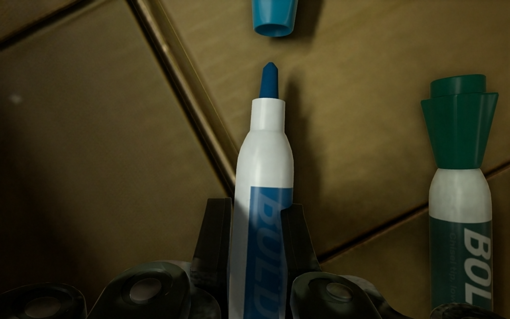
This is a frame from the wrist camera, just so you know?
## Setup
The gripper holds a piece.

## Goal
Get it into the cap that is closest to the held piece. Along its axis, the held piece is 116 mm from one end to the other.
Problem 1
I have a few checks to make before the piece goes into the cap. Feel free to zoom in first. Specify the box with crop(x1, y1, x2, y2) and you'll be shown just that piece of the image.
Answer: crop(180, 0, 370, 190)
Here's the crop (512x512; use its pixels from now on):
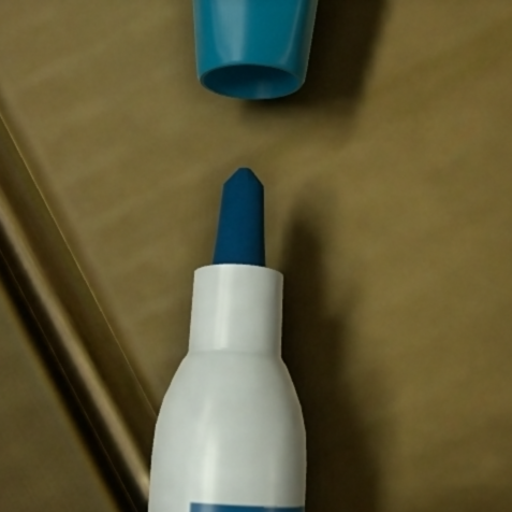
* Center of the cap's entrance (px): (250, 82)
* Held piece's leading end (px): (244, 169)
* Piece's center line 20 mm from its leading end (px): (234, 345)
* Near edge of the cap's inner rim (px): (251, 64)
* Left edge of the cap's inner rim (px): (203, 80)
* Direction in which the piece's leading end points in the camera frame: [0.05, -1.00, 0.03]
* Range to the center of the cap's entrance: 10.4 cm

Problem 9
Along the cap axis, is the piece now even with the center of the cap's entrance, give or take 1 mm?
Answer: No
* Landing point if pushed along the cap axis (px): (249, 75)
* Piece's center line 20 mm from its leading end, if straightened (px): (235, 346)

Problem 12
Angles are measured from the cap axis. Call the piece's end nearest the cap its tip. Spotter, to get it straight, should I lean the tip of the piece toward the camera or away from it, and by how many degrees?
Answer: Toward the camera, 6.1°

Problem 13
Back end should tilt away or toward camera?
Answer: away

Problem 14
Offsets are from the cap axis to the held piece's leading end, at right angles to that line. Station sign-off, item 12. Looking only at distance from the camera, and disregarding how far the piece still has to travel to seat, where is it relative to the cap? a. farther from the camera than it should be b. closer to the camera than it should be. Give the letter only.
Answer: b

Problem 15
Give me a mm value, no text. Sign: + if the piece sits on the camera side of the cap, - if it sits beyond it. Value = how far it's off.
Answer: 2.3

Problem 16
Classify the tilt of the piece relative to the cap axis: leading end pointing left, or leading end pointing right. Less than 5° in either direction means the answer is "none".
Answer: none
